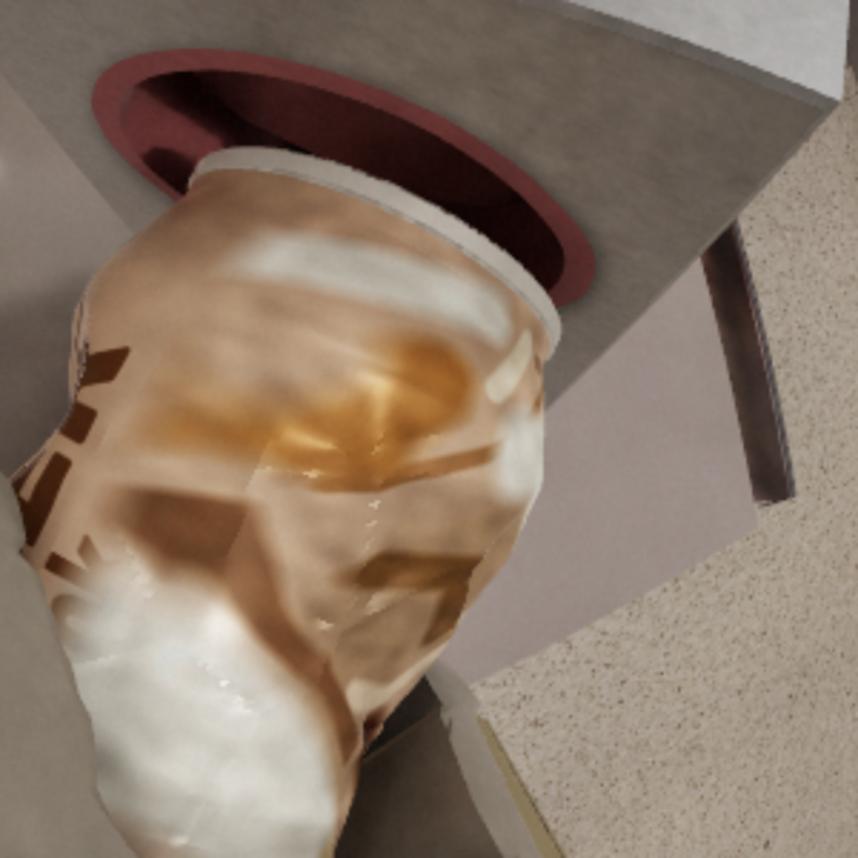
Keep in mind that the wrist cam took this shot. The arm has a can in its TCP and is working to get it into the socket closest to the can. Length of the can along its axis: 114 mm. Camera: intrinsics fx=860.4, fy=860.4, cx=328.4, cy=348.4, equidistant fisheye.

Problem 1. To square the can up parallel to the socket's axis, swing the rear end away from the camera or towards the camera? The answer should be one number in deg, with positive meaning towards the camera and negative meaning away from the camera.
0
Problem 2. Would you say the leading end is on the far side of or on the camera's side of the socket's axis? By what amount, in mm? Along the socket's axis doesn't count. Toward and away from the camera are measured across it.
Far side, 1.0 mm
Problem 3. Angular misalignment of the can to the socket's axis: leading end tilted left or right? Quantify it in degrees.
Right, 5 degrees
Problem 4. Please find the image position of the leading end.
[374, 259]
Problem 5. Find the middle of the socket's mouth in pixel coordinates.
[334, 204]
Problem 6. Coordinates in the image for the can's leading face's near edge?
[410, 189]
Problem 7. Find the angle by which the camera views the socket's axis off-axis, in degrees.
70 degrees
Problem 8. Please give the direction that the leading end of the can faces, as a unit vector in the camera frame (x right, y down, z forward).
[0.42, -0.88, 0.19]
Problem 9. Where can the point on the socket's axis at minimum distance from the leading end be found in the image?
[322, 236]
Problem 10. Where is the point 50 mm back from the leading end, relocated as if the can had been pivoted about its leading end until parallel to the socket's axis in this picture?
[245, 606]
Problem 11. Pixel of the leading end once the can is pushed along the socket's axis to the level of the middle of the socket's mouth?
[386, 227]
